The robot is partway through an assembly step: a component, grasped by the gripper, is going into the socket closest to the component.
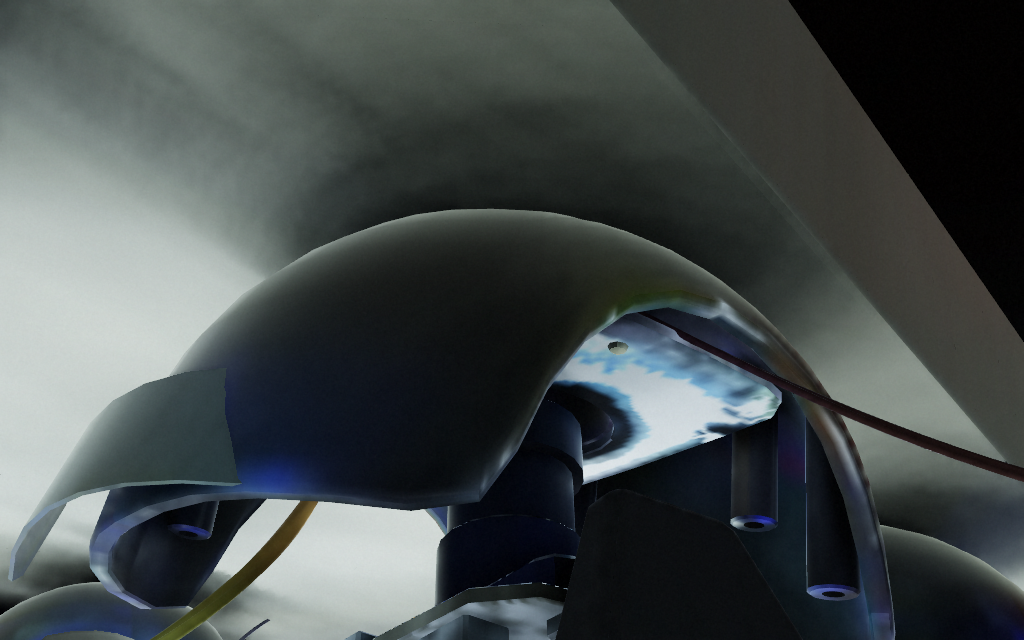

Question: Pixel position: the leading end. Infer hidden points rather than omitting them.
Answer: [510, 431]
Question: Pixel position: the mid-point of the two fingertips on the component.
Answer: [484, 616]
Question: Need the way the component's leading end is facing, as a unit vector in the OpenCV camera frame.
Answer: [-0.01, -0.78, 0.63]
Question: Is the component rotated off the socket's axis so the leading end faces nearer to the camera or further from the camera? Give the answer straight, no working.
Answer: further
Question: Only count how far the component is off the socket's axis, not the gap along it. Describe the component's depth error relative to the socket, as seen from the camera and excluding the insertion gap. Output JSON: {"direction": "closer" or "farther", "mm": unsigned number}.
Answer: {"direction": "closer", "mm": 5.6}
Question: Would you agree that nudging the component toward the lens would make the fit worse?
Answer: Yes
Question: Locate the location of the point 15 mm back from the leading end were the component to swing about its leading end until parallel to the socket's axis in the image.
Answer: [495, 559]
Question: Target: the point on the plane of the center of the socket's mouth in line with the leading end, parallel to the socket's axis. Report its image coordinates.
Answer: [513, 404]
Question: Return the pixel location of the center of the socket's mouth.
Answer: [514, 423]
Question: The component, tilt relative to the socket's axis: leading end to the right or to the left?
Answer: left
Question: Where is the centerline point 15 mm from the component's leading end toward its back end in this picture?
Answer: [511, 550]
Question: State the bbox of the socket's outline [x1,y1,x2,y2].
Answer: [416, 381, 612, 460]
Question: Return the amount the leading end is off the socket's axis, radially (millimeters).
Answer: 5.6
